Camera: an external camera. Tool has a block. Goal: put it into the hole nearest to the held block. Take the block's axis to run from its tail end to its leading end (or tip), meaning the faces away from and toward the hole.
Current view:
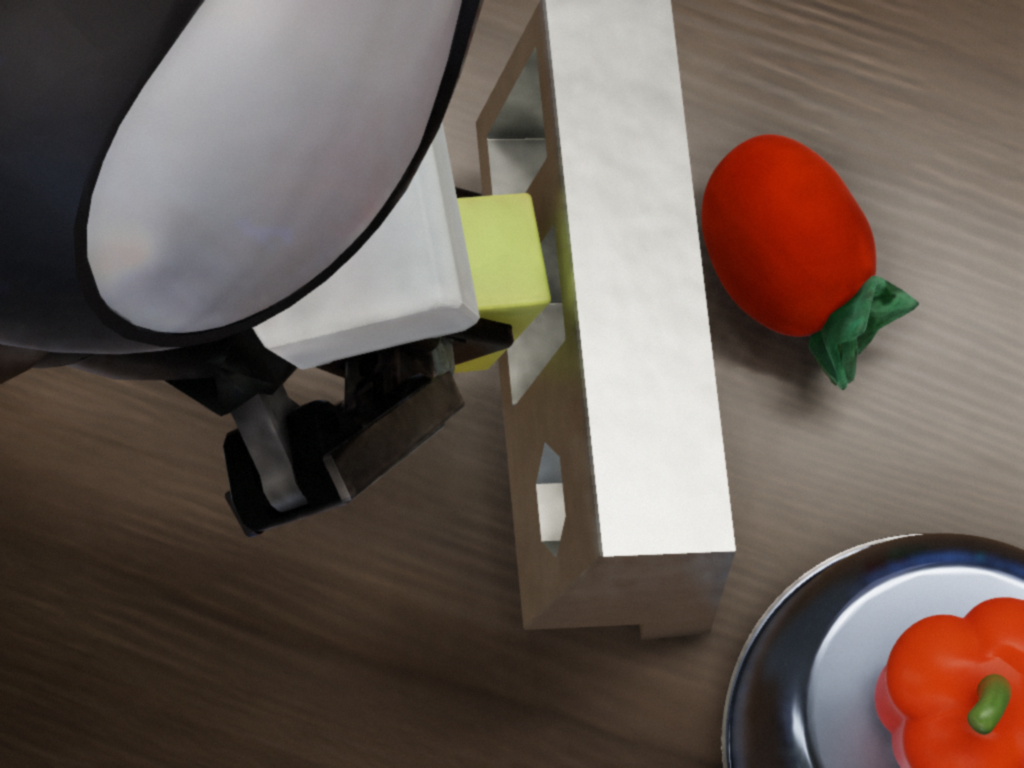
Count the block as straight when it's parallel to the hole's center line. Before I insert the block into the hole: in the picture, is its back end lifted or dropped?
Dropped
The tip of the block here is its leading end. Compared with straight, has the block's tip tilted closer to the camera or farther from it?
Farther from the camera.
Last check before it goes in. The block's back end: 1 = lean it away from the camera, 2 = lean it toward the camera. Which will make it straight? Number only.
1
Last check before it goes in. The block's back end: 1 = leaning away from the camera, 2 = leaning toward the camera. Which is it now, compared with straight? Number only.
2
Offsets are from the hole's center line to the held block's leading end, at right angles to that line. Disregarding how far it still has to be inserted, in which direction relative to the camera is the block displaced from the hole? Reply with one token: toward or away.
away
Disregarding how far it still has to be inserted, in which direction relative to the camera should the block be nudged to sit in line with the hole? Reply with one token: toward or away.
toward
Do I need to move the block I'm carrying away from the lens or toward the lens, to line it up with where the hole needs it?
I need to move it toward the lens.
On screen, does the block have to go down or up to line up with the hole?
Down
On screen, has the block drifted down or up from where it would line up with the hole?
Up
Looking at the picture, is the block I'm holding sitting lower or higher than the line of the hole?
higher
